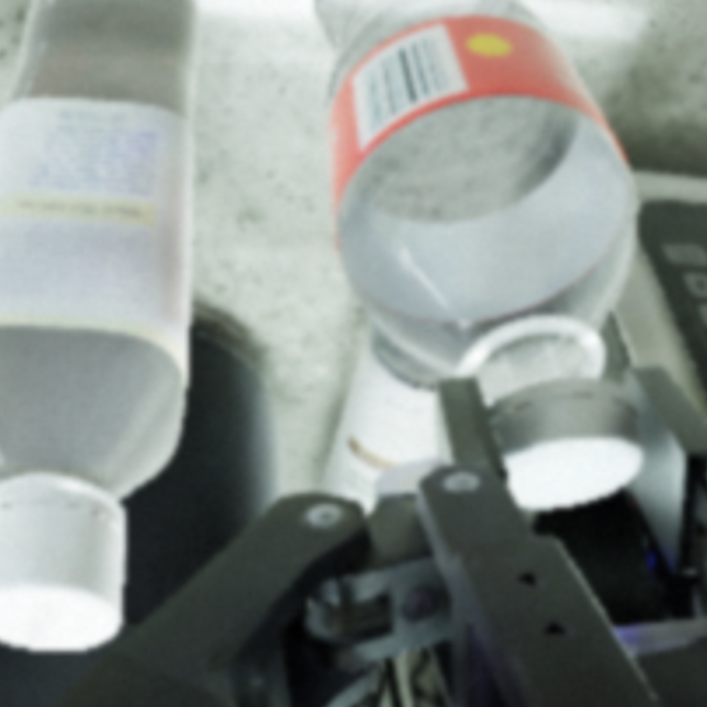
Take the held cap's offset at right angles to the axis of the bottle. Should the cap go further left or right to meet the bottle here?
left

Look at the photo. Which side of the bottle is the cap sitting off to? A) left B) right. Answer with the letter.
B

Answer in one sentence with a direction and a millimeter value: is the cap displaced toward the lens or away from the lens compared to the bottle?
It is displaced 4.5 mm toward the lens.

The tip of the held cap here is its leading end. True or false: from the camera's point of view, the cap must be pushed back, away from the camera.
True

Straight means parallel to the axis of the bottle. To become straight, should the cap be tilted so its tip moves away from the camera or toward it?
It should be tilted so its tip moves away from the camera.

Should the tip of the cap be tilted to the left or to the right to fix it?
The tip should be tilted to the left.
